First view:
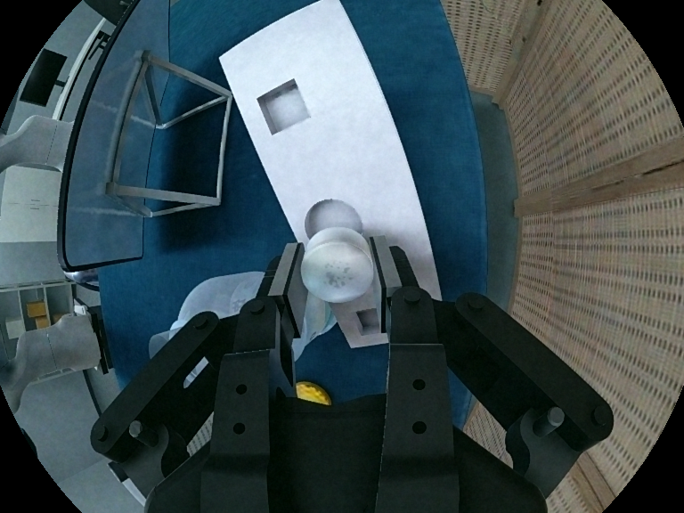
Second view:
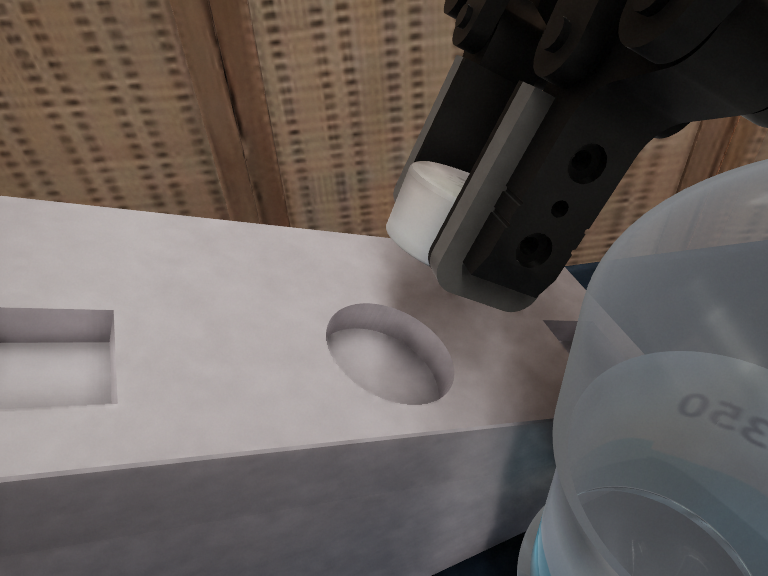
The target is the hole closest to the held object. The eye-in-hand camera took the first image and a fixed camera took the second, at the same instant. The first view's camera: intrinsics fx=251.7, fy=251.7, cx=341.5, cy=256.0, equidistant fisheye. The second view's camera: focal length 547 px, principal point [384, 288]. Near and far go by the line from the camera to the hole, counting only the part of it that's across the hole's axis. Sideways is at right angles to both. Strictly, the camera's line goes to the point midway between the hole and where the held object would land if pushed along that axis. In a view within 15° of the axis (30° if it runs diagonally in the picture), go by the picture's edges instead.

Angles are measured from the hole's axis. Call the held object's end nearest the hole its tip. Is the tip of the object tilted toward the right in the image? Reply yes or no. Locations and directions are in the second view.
yes
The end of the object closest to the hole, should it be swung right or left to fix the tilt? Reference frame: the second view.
It should be swung left.
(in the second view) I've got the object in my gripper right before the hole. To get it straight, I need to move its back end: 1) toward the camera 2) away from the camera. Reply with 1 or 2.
1
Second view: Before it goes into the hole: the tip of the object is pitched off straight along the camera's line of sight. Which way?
Toward the lens
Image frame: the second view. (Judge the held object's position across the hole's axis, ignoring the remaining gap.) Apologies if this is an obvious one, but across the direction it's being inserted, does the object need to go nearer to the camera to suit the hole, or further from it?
nearer
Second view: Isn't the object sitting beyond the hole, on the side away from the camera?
Yes
